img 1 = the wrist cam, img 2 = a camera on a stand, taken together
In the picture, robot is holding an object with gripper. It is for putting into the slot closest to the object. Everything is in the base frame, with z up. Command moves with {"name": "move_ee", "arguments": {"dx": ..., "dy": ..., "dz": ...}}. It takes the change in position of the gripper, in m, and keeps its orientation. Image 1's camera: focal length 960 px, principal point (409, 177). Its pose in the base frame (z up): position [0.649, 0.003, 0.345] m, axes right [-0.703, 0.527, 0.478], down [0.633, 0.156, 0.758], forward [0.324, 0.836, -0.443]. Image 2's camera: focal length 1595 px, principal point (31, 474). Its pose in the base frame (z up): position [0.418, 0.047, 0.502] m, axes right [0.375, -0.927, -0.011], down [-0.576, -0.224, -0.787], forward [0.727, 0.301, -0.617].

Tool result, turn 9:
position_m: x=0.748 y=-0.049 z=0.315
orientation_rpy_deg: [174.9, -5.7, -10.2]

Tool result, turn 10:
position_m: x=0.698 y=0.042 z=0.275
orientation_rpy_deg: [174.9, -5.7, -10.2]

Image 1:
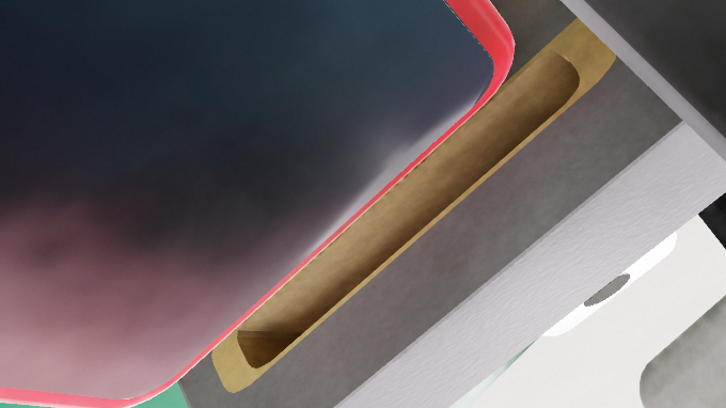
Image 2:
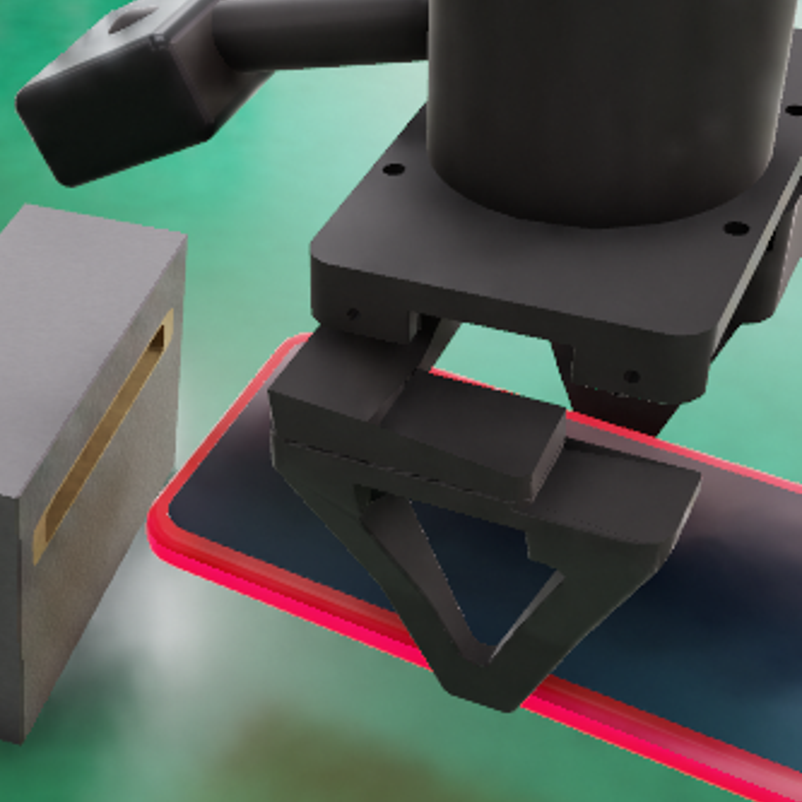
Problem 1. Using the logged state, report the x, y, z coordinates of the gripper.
x=0.698 y=0.042 z=0.275
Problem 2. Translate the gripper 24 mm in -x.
{"name": "move_ee", "arguments": {"dx": -0.024, "dy": 0.000, "dz": 0.000}}
